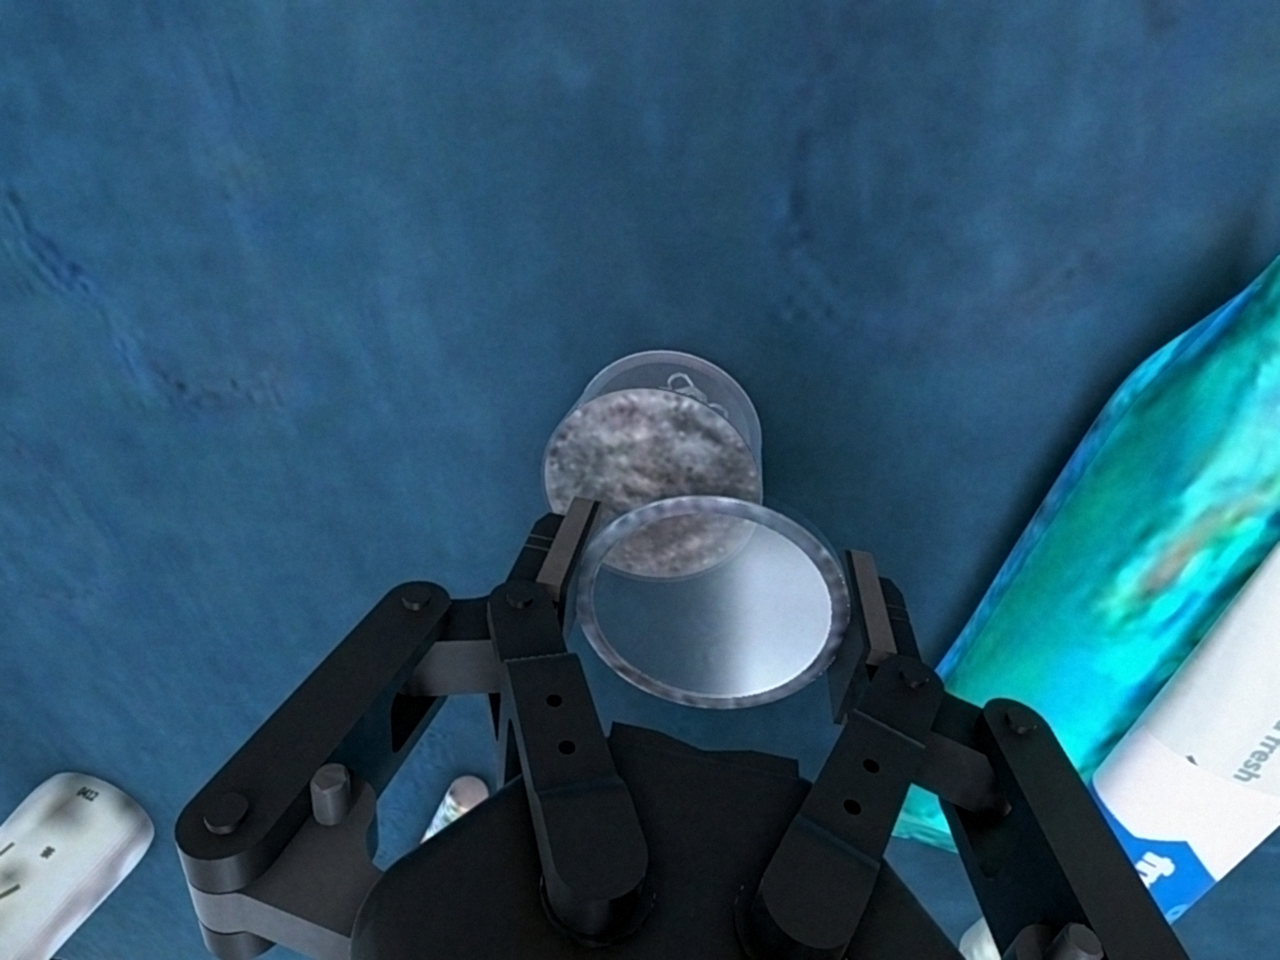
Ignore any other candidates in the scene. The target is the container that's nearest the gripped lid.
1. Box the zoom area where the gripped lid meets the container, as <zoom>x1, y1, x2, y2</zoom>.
<zoom>510, 250, 1160, 900</zoom>
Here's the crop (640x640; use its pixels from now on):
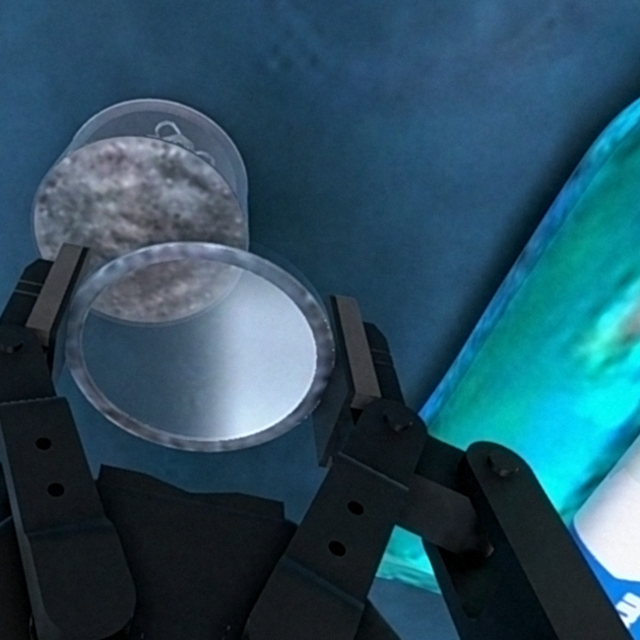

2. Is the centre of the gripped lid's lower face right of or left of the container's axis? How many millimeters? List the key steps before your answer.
Leading end at (197, 340), container at (137, 236)
Gap along the axis ≈ 30.2 mm
Pushed straight on, it lands at (207, 268)
Its miss has a component of 75.4 px right
Scale that way ≈ 3.77 px/mm
Offset = 75.4 / 3.77 = 20.0 mm
=> right, 20.0 mm

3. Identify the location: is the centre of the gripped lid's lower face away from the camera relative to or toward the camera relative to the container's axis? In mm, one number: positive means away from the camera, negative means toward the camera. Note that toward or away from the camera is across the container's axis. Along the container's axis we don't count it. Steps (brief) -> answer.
Leading end at (197, 340), container at (137, 236)
Gap along the axis ≈ 30.2 mm
Pushed straight on, it lands at (207, 268)
Its miss has a component of 16.2 px away from the camera
Scale that way ≈ 3.16 px/mm
Offset = 16.2 / 3.16 = 5.1 mm
=> 5.1

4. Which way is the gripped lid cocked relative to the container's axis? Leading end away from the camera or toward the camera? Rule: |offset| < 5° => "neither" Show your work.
If it were straight, the gripped lid would be seen about 39° from end-on
It's seen about 40° from end-on
Its rear end leans 40 - 39 = 1° away from the camera, so its leading end points toward the camera
=> neither

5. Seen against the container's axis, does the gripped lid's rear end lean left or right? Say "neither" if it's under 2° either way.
neither
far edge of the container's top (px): (121, 321)
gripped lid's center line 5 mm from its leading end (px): (195, 354)
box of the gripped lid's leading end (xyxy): [70, 229, 330, 432]
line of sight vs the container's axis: 32°
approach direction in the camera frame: [0.17, -0.50, 0.85]
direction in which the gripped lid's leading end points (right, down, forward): [0.15, -0.51, 0.84]
